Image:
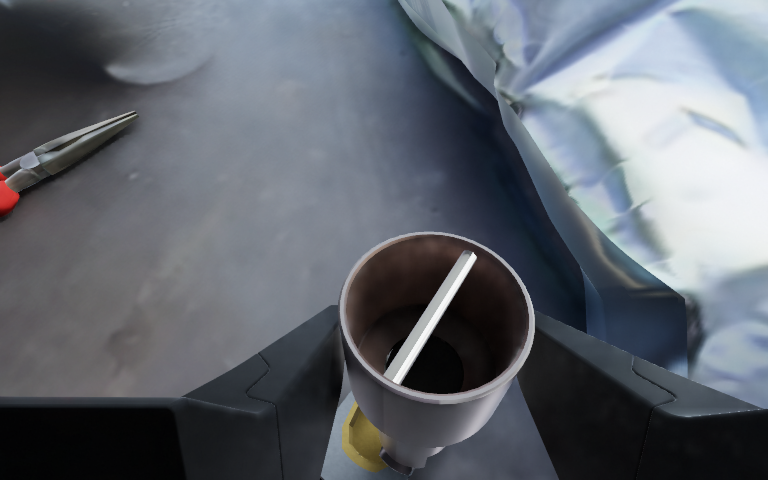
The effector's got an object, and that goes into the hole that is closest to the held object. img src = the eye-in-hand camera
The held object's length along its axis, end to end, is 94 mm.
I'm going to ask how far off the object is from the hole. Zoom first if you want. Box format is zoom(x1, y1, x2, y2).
zoom(250, 180, 550, 480)
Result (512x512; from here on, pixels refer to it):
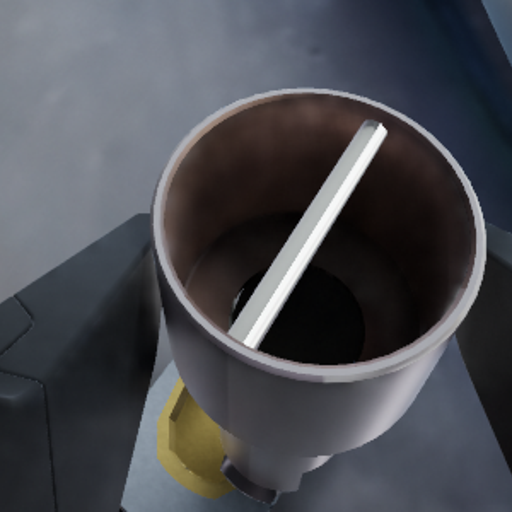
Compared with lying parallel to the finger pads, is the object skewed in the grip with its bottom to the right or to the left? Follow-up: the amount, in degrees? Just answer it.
0°
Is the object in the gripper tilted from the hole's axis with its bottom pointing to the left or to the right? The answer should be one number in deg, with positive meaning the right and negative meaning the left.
-2
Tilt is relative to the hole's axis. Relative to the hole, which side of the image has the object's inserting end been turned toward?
Left
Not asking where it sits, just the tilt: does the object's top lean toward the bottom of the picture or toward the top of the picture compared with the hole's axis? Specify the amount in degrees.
Up, 10°
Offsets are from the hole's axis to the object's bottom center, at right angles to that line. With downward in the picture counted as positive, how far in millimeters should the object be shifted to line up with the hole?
-5.4 mm
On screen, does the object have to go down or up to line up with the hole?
Up
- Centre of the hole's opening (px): (228, 402)
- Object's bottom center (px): (279, 424)
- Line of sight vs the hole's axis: 7°
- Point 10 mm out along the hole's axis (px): (226, 396)
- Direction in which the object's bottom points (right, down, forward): [0.01, 0.64, 0.77]
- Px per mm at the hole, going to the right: 4.1
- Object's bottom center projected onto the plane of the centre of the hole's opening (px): (279, 426)
